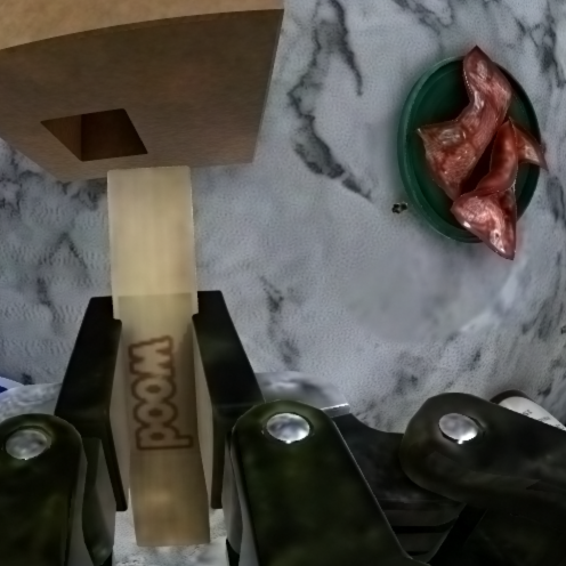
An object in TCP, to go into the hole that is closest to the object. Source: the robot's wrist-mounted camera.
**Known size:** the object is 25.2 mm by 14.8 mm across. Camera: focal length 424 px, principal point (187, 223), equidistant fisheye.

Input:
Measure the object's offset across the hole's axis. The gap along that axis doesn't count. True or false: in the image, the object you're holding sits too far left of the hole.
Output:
False

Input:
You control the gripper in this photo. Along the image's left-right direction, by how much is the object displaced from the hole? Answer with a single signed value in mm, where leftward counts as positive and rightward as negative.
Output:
-11.2 mm

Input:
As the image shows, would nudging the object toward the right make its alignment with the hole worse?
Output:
Yes

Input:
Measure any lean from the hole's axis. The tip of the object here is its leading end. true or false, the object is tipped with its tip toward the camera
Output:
true

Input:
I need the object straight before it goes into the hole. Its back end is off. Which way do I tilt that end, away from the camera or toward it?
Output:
Toward the camera.

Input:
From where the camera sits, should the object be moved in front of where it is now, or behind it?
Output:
behind

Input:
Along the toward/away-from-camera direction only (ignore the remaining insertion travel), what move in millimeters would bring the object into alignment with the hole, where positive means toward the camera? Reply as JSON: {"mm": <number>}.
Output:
{"mm": -13.1}

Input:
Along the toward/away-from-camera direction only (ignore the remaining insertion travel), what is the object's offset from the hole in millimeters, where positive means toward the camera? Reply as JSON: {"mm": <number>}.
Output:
{"mm": 13.1}
